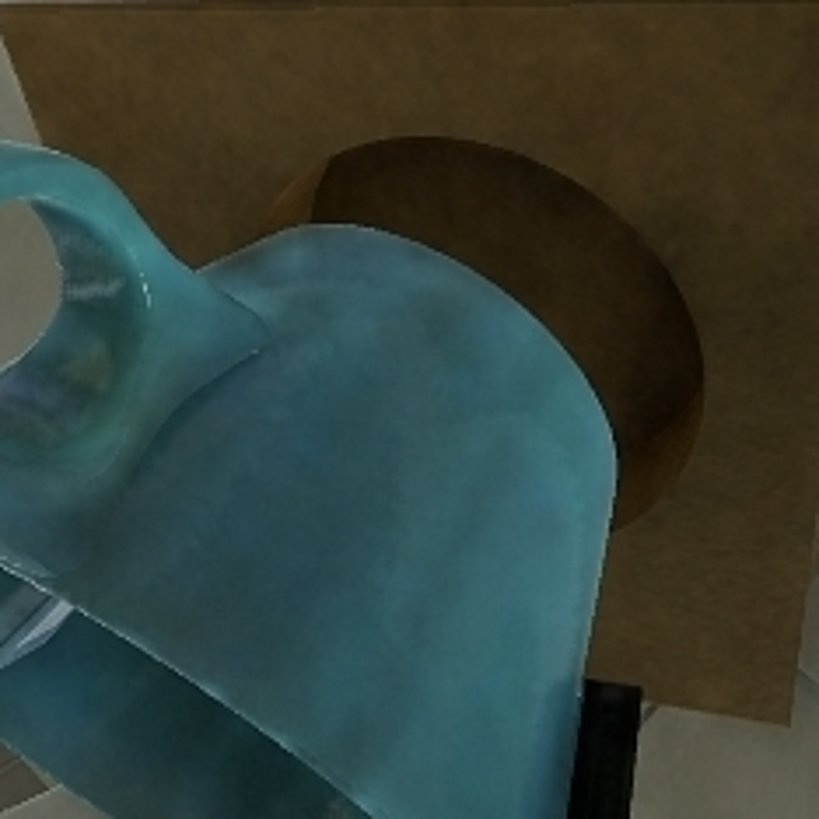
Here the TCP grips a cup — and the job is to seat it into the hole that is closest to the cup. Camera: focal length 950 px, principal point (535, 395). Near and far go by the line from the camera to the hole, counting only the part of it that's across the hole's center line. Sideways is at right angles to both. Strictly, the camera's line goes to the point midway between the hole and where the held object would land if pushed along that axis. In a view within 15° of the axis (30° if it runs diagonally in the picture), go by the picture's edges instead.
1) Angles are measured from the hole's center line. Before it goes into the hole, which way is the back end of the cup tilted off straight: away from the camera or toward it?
The back end is tilted 14° away from the camera.
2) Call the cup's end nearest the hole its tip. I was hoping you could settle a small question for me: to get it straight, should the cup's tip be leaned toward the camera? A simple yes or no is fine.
No
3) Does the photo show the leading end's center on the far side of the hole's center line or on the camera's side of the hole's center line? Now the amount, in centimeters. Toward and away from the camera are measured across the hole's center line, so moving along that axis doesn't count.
Camera's side, 0.1 cm
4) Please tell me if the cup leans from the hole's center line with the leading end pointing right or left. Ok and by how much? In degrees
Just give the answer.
Right, 4 degrees
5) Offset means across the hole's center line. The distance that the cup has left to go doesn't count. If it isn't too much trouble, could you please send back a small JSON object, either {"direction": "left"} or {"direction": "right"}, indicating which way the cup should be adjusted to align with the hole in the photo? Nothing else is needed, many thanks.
{"direction": "right"}
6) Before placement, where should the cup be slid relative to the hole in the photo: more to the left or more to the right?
It should be slid more to the right.
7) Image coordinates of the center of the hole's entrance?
(462, 372)
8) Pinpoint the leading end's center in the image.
(420, 402)
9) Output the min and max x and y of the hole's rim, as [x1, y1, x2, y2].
[241, 136, 705, 551]
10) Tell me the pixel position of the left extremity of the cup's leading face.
(241, 280)
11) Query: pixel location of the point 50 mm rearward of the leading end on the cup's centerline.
(219, 671)
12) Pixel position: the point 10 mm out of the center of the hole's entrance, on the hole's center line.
(442, 407)
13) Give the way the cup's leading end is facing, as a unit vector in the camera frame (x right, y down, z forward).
[0.42, -0.66, 0.62]
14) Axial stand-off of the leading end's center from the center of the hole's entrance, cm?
1.2 cm
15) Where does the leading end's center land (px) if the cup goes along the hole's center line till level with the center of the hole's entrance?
(446, 360)
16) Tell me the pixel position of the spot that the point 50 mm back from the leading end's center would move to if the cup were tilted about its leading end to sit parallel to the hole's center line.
(266, 649)
